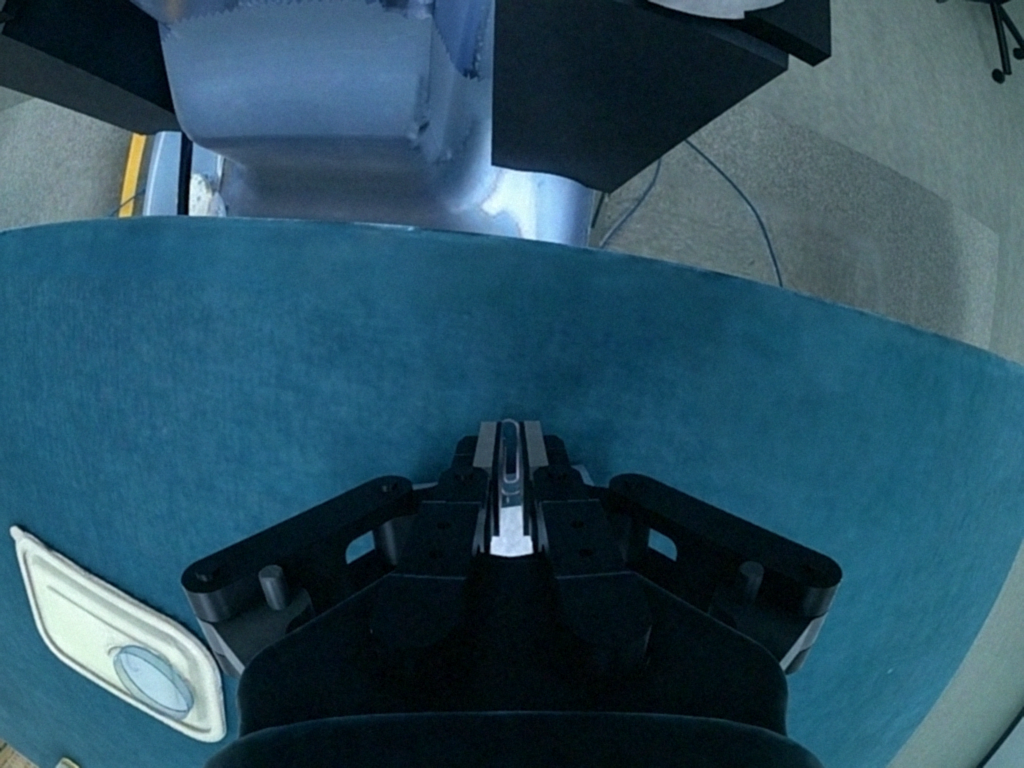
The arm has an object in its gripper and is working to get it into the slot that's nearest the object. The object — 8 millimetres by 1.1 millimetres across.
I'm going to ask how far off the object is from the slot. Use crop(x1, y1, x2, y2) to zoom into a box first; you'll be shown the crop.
crop(440, 400, 600, 560)
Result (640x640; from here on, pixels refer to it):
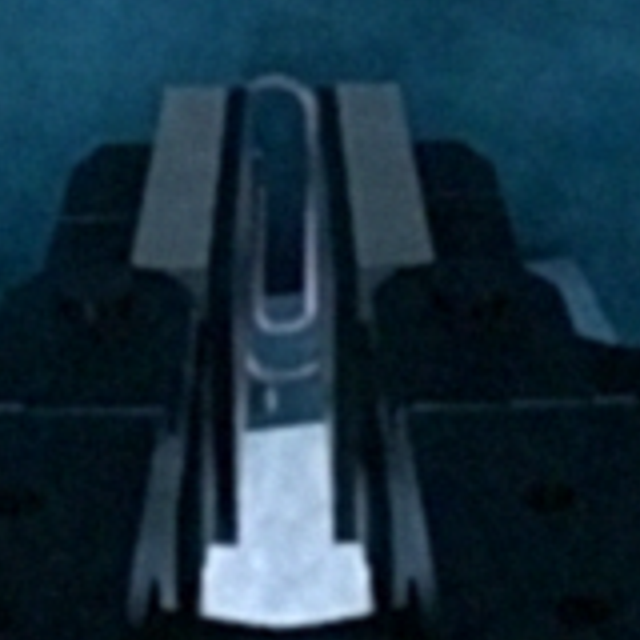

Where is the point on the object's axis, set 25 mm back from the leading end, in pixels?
(281, 111)

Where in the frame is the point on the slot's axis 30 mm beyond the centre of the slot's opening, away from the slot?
(157, 89)

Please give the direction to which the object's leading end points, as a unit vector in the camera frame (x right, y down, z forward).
[0.01, 0.98, 0.18]

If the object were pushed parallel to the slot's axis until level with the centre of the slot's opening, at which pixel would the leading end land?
(288, 406)

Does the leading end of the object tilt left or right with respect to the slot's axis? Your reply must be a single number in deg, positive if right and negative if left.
-6

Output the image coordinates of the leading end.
(285, 383)

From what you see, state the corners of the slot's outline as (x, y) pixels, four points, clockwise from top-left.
(129, 400), (274, 383), (277, 413), (127, 430)

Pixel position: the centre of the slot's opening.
(202, 406)

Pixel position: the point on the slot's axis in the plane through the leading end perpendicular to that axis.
(198, 383)
